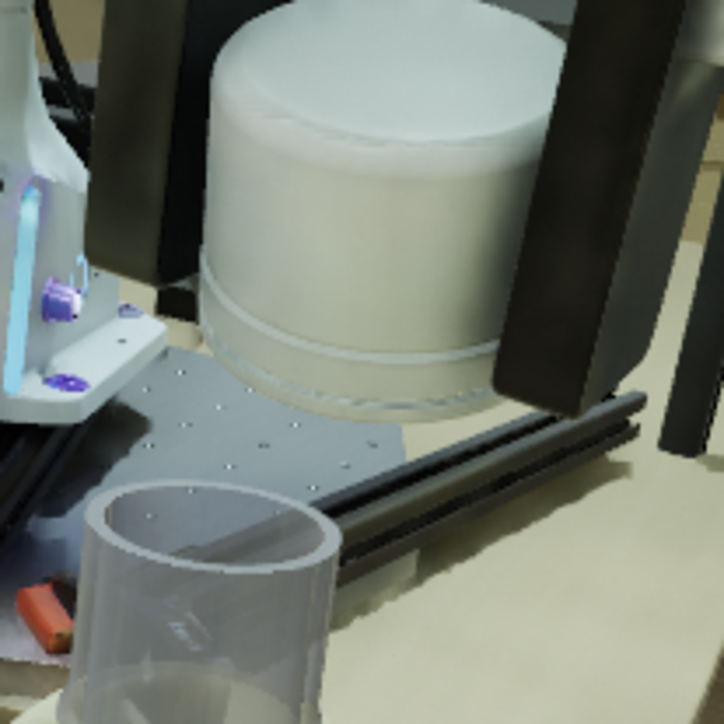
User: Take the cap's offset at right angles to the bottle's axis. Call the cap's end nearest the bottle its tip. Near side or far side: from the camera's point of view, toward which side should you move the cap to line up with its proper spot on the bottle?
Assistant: Far side

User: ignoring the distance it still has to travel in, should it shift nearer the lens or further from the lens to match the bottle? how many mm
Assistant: further from the lens, 6.4 mm

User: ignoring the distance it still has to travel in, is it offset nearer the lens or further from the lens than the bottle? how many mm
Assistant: nearer the lens, 6.4 mm

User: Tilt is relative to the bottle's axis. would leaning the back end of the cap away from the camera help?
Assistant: yes

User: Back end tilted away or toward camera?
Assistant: toward

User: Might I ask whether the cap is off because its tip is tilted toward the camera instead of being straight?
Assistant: No

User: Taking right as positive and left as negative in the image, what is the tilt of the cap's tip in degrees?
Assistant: 5°

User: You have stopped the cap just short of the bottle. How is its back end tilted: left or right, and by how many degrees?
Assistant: Left, 5°

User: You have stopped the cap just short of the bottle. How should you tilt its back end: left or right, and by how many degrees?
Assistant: Right, 5°

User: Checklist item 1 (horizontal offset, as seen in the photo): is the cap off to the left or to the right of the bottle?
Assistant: Right
